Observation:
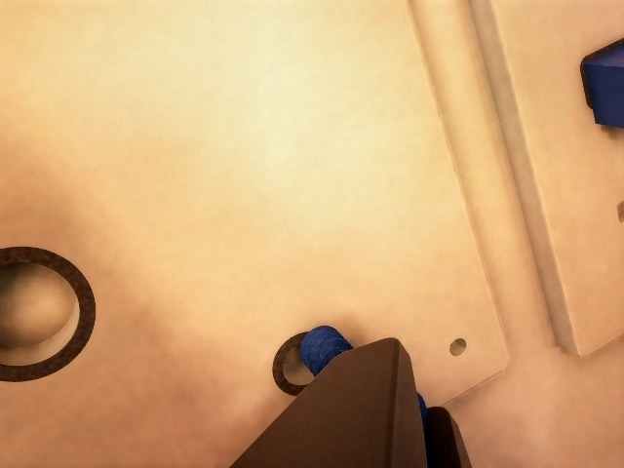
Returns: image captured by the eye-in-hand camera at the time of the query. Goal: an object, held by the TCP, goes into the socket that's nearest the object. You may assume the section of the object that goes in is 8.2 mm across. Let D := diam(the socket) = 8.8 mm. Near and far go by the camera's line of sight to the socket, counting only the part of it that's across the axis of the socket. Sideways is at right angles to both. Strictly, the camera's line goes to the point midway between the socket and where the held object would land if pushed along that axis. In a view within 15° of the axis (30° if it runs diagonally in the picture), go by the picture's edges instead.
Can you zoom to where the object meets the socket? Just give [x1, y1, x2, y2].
[250, 280, 410, 440]
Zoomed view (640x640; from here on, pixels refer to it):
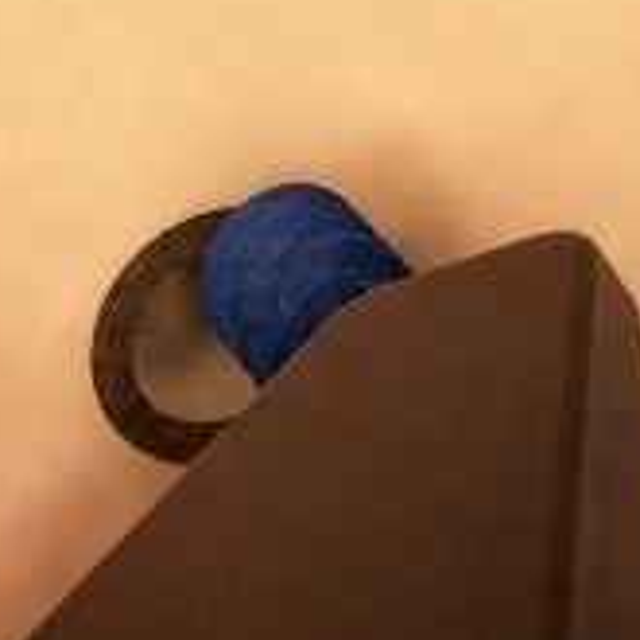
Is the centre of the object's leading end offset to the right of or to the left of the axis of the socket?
Right
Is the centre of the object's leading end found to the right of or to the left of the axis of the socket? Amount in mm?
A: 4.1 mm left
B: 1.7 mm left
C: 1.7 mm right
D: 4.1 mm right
D
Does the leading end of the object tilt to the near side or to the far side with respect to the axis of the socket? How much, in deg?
Near side, 1°
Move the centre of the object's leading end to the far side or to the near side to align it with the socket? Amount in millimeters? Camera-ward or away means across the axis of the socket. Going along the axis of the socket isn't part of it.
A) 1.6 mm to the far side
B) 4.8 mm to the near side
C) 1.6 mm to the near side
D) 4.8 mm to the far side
A
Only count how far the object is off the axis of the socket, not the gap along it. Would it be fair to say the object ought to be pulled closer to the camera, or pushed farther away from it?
pushed
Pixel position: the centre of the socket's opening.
(224, 338)
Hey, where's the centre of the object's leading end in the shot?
(280, 264)
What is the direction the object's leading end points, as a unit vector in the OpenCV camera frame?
[-0.35, -0.29, 0.89]
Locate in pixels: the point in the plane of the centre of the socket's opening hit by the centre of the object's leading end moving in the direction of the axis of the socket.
(271, 255)
